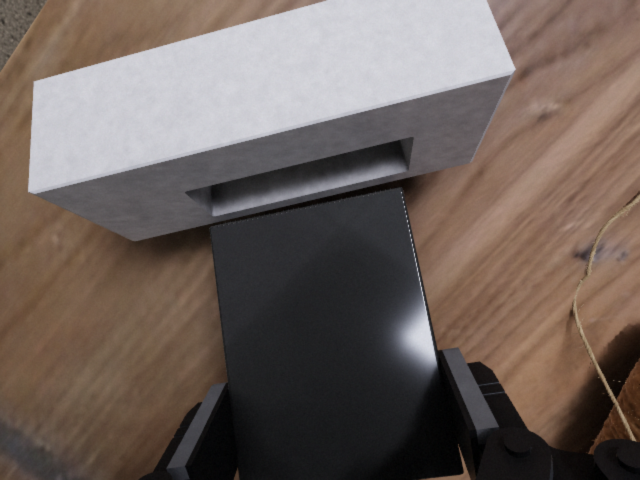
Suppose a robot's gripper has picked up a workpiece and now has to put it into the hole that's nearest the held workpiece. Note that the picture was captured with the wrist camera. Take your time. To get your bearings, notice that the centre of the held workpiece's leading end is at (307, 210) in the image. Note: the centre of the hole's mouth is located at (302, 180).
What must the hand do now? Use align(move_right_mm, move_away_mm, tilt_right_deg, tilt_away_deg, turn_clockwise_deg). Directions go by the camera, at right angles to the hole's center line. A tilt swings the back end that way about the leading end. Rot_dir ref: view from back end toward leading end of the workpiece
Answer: align(0.5, -15.9, 1, -8, 2)
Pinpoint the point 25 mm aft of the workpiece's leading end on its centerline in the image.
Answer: (318, 278)
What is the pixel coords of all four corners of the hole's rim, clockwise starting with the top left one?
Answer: (183, 192), (414, 136), (408, 170), (213, 216)
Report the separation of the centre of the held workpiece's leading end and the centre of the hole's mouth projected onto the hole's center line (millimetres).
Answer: 4
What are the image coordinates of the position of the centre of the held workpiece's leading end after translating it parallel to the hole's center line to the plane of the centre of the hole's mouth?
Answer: (305, 200)
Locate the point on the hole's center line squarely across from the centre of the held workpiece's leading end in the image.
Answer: (305, 191)
